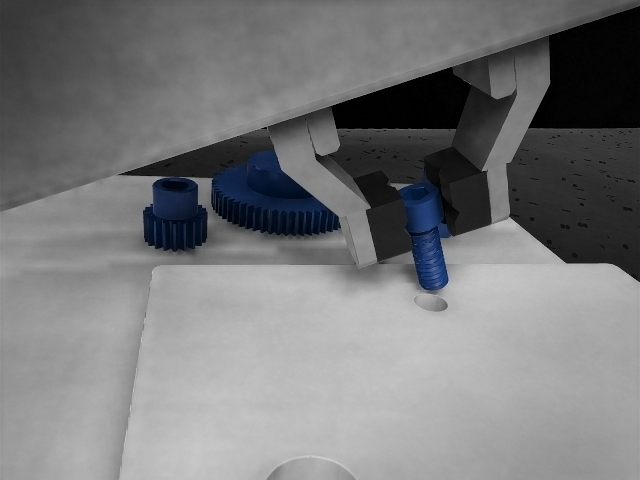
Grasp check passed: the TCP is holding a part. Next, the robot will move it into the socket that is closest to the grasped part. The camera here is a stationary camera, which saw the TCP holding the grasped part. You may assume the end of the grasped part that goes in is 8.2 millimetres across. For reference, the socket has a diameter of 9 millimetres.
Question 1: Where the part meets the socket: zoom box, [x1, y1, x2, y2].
[360, 210, 510, 360]
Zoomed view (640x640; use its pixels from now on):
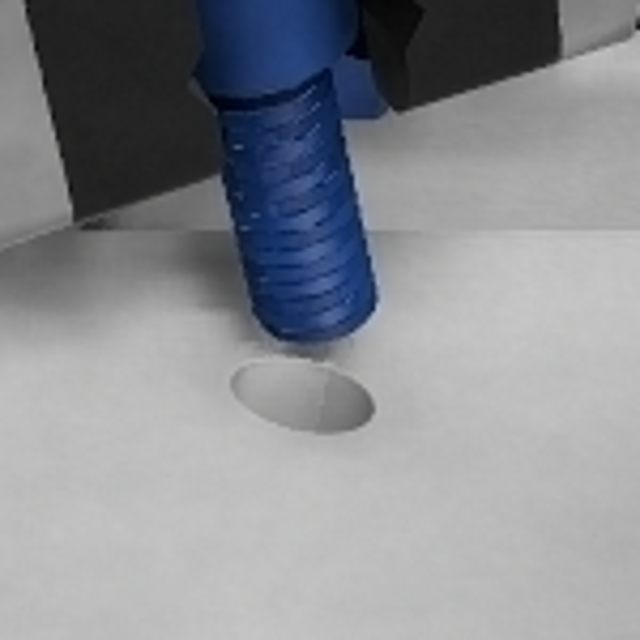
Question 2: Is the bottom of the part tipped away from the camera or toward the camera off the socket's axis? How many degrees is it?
Away, 10 degrees
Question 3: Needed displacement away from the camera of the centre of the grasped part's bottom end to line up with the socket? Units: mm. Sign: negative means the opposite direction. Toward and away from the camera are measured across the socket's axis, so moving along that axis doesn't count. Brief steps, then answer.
Bottom at [316, 306], socket at [303, 392]
Gap along the axis ≈ 2.6 mm
Pushed straight in, it lands at [308, 341]
Its miss has a component of 51.4 px away from the camera
Scale that way ≈ 7.38 px/mm
Offset = 51.4 / 7.38 = 7.0 mm
So: -7.0
